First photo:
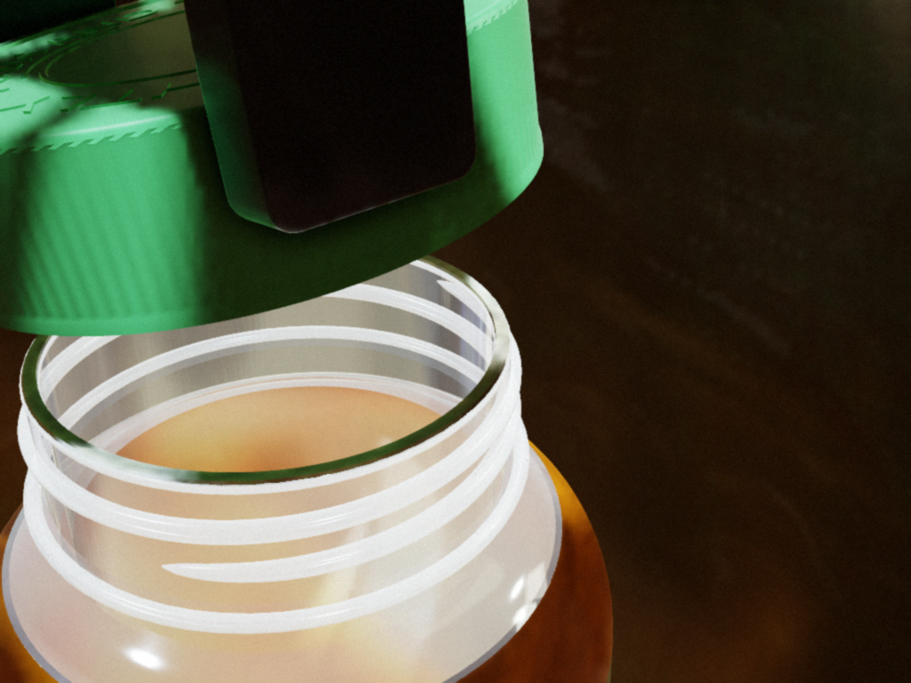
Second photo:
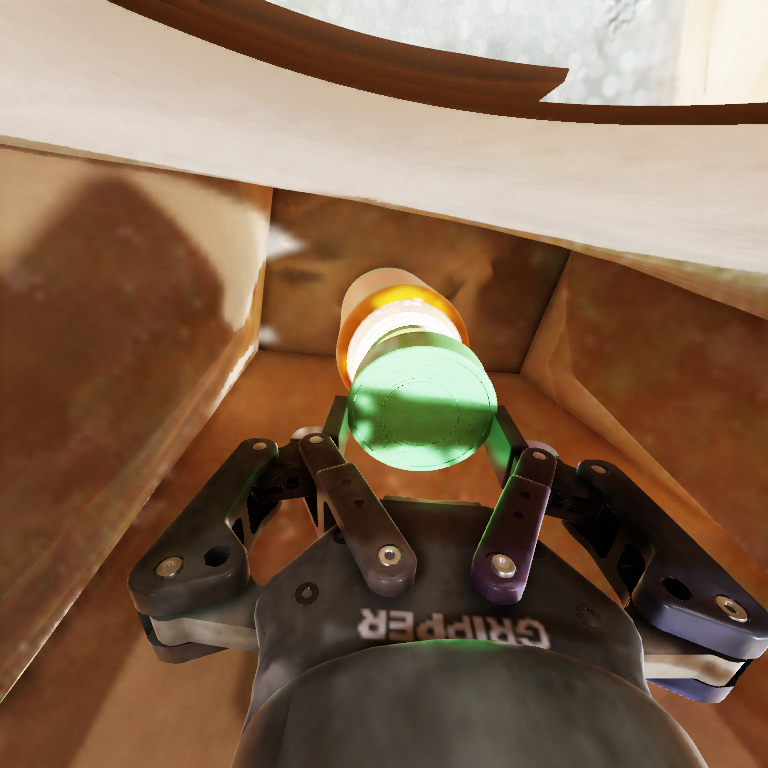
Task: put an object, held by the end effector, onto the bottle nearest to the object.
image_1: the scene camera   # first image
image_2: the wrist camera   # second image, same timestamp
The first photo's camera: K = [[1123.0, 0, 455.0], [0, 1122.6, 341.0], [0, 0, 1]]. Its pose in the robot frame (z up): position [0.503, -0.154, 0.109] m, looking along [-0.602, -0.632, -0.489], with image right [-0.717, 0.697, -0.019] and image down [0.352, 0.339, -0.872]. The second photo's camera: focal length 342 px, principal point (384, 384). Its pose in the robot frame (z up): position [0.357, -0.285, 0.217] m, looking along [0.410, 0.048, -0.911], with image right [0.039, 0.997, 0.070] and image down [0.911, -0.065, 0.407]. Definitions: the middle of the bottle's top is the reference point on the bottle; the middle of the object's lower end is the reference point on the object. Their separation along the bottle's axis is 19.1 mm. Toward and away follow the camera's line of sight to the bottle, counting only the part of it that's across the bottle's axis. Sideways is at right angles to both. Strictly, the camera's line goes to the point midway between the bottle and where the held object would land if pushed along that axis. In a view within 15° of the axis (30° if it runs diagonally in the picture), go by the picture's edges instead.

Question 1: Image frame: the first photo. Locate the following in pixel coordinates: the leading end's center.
(252, 193)

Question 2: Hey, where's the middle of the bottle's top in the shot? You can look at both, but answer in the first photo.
(272, 333)

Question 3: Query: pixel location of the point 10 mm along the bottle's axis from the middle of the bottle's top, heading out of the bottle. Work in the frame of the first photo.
(264, 261)

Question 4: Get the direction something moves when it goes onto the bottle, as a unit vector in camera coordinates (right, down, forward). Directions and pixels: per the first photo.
[0.02, 0.87, 0.49]

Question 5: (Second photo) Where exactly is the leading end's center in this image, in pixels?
(419, 394)

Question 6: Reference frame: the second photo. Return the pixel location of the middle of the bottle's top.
(413, 378)

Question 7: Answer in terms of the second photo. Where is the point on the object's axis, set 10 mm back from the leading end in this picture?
(419, 405)

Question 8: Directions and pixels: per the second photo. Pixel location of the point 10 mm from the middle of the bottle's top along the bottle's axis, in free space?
(415, 385)

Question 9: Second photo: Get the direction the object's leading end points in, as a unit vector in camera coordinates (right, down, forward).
[0.05, -0.50, 0.87]

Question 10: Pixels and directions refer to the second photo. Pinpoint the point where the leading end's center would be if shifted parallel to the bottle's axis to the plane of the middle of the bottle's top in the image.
(413, 379)

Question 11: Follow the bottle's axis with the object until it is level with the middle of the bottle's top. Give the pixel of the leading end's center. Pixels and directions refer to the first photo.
(269, 335)

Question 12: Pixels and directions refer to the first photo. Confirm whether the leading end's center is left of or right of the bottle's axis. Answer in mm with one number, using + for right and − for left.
-0.5

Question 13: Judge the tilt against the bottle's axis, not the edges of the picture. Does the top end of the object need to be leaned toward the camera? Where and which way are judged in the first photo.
Yes

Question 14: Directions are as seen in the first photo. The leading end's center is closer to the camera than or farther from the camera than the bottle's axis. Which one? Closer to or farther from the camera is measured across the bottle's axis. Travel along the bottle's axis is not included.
Closer

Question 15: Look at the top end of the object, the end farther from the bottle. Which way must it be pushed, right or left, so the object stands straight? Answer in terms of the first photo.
Right

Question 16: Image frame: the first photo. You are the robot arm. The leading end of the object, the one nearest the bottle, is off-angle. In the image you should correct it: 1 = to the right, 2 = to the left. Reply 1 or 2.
2

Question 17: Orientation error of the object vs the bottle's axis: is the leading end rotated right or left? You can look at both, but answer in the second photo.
Right

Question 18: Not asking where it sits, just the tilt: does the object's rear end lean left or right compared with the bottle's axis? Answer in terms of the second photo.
Left
